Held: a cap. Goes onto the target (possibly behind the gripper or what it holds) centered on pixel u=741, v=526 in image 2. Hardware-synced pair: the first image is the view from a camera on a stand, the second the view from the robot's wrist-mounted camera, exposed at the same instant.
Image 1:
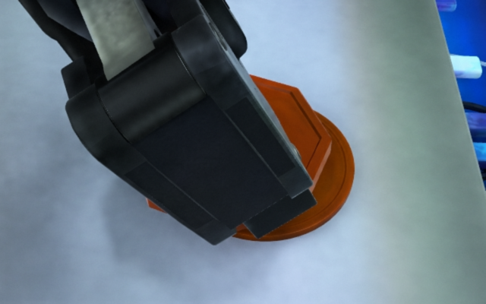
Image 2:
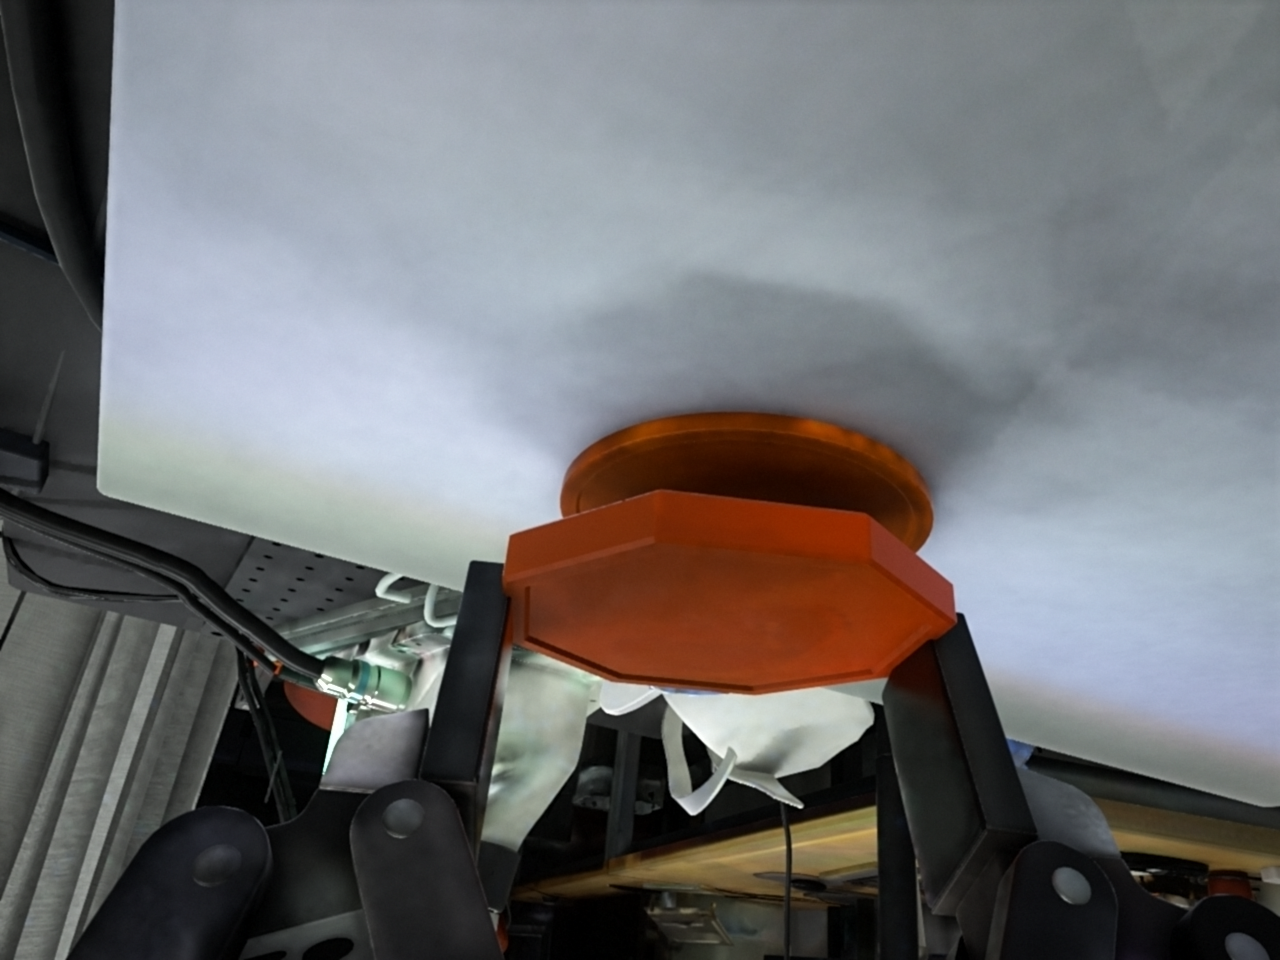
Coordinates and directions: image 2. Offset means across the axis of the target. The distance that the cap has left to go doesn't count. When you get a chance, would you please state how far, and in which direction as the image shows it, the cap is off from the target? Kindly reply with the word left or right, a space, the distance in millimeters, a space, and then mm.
left 3.4 mm

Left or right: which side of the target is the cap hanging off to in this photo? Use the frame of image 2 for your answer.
left

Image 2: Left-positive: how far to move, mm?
-3.4 mm

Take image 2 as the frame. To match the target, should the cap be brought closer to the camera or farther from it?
Farther
